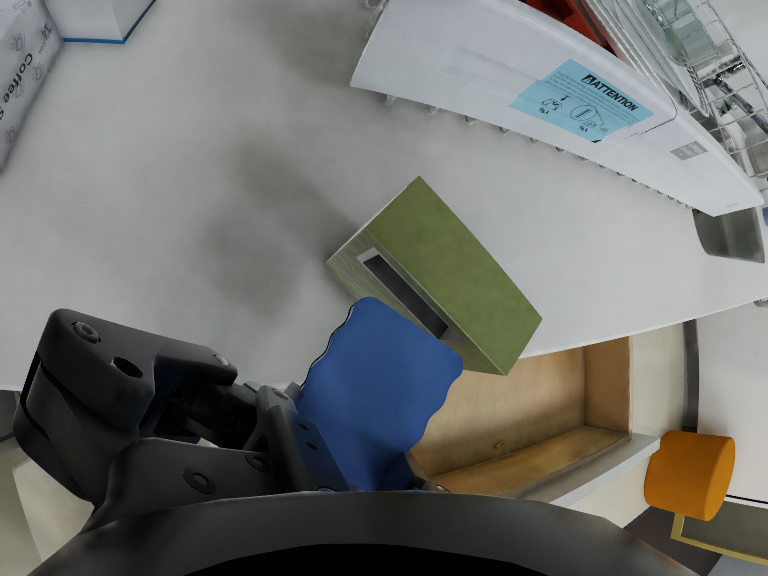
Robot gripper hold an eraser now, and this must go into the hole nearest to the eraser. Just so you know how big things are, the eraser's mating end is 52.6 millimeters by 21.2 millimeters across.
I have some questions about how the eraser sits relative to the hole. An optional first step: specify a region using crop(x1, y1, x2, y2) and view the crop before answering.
crop(310, 130, 630, 450)
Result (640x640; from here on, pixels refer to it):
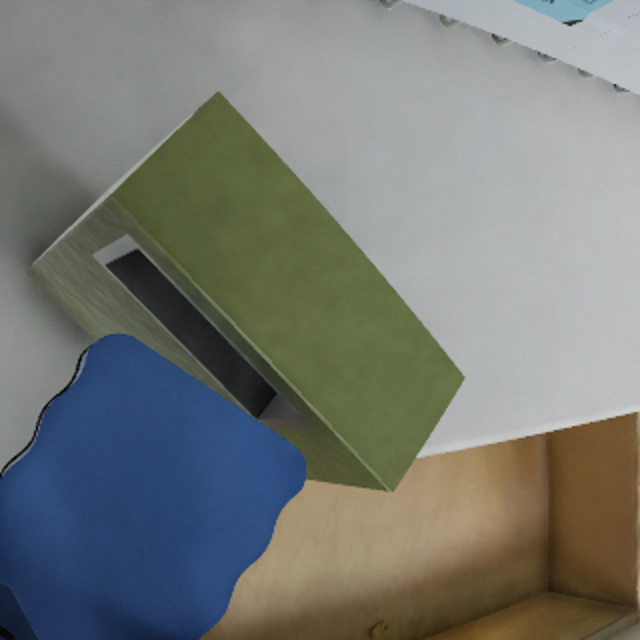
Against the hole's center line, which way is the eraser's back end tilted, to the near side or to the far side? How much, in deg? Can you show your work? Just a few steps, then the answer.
If it were straight, the eraser would be seen about 73° from end-on
It's seen about 81° from end-on
Its back end leans 81 - 73 = 8° to the far side, so its leading end points to the near side
=> Far side, 8 deg
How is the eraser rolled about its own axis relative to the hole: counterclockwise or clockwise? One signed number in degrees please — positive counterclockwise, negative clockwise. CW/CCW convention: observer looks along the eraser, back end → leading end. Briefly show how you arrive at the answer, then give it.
Across its leading end, its midline runs from [115, 330] to [292, 450]
Matched to the hole, that would run from [118, 329] to [285, 449]
So it's rolled about 9° counterclockwise
=> 9
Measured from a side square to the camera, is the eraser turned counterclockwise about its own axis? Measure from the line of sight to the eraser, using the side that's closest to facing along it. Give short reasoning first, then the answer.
Across its leading end, its midline runs from [115, 330] to [292, 450]
Square to the camera, that would run from [114, 334] to [298, 450]
So it's rolled about 10° clockwise
=> No
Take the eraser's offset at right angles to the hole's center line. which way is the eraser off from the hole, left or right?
right
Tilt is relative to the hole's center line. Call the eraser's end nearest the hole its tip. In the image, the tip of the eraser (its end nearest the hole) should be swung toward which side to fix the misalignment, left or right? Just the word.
right
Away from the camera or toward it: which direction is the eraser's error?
Toward the camera.
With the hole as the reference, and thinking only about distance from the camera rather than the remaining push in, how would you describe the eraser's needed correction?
Further from the camera
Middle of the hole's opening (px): [202, 341]
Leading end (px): [206, 392]
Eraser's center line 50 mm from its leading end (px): [75, 591]
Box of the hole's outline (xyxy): [104, 246, 303, 420]
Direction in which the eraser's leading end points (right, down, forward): [0.54, -0.81, 0.20]
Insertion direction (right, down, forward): [0.63, -0.70, 0.32]
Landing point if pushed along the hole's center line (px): [235, 356]
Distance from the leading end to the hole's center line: 10.1 mm
